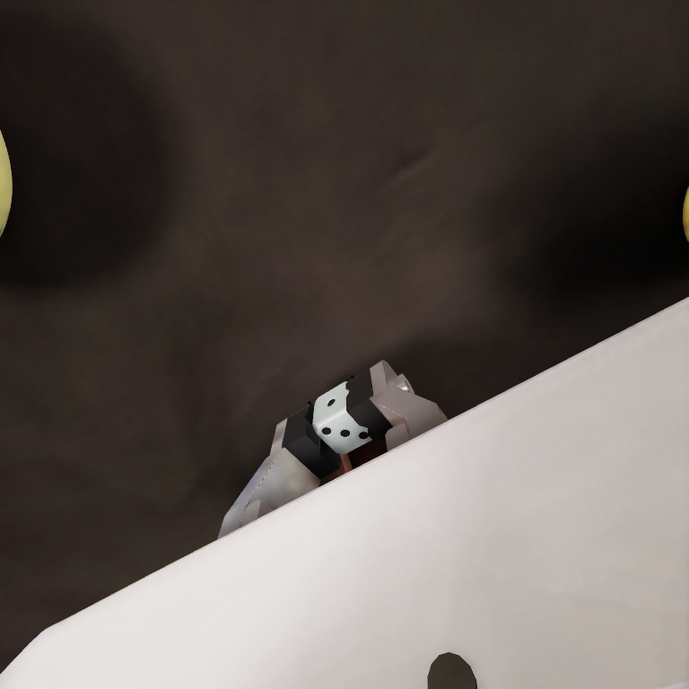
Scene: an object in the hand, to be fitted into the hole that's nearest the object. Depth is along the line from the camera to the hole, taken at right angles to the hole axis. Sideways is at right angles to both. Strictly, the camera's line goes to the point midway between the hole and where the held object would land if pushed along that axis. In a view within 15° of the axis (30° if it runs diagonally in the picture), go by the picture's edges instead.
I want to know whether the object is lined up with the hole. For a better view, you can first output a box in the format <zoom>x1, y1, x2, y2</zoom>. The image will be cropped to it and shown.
<zoom>320, 380, 440, 500</zoom>
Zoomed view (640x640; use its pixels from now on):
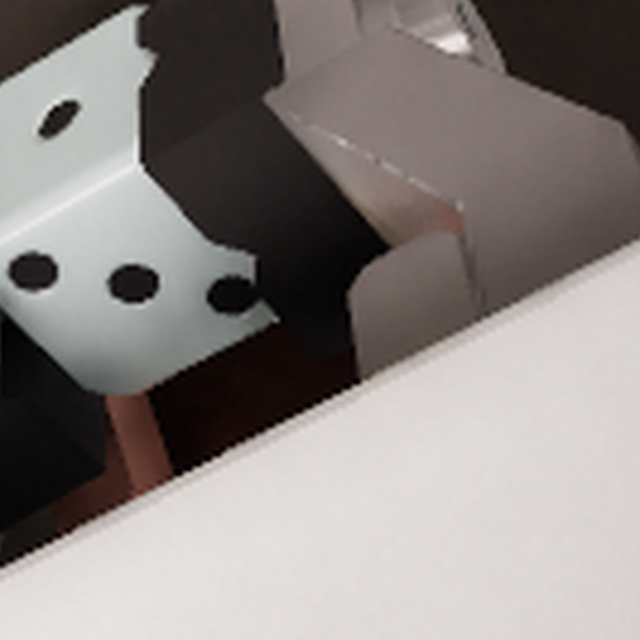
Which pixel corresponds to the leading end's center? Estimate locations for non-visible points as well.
(204, 275)
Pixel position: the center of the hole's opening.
(214, 343)
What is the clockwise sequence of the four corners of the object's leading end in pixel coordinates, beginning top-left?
(105, 245), (297, 139), (319, 309), (104, 422)
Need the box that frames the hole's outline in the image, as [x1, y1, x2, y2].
[76, 187, 370, 515]
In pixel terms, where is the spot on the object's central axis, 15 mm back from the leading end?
(64, 124)
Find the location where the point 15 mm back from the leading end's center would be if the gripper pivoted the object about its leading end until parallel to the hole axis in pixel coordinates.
(96, 156)
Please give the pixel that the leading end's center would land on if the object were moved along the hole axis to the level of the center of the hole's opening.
(242, 316)
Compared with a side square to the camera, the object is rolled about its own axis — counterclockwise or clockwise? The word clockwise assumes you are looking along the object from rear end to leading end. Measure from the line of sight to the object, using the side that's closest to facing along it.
clockwise
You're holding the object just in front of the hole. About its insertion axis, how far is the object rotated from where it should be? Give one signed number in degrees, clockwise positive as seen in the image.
+9°
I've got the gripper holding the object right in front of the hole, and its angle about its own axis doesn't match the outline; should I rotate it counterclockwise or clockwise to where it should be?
Rotate it 9° counterclockwise.
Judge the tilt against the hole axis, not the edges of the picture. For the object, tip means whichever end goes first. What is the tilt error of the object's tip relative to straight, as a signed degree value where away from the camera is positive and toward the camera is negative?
-17°
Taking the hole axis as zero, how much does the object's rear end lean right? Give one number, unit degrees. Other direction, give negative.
0
